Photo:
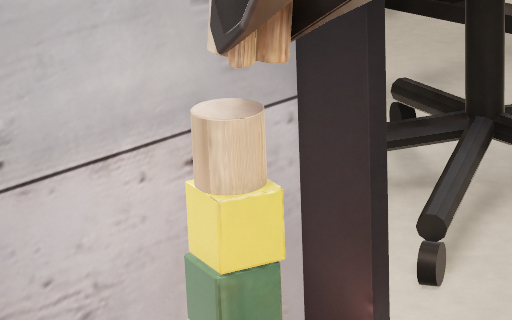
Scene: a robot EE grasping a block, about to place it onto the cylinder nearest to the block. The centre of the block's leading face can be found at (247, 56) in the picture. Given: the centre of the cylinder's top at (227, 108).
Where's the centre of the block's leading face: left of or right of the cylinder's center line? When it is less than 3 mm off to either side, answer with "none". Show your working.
Leading end at (247, 56), cylinder at (227, 108)
Gap along the axis ≈ 19.3 mm
Pushed straight on, it lands at (249, 104)
Its miss has a component of 22.8 px right
Scale that way ≈ 2.63 px/mm
Offset = 22.8 / 2.63 = 8.7 mm
So: right

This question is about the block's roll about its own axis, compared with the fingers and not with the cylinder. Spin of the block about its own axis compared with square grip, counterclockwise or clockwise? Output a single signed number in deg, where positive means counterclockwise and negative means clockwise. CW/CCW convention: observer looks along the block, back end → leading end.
-5

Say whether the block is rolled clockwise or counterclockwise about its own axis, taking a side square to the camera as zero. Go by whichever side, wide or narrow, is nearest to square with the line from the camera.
counterclockwise

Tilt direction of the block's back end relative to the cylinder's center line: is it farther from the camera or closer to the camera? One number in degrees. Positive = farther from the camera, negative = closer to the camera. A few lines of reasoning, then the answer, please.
If it were straight, the block would be seen about 74° from end-on
It's seen about 72° from end-on
Its back end leans 74 - 72 = 2° closer to the camera, so its leading end points farther from the camera
So: -2

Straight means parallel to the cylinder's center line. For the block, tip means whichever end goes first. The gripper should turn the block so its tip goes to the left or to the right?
So the tip goes to the right.

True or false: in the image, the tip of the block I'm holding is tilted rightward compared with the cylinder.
False

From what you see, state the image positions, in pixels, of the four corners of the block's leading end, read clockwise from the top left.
(204, 50), (261, 43), (291, 62), (234, 69)

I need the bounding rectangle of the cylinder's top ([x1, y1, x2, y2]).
[190, 97, 264, 119]

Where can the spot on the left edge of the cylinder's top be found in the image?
(189, 110)

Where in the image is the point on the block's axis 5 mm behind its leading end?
(248, 43)

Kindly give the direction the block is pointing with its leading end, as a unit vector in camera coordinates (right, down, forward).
[-0.05, 0.93, 0.37]

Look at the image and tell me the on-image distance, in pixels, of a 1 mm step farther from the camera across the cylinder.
0.8

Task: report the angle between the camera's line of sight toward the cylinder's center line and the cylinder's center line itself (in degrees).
73

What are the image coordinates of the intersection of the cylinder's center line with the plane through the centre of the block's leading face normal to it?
(225, 59)

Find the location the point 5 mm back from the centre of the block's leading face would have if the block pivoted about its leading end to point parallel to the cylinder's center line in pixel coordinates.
(247, 43)
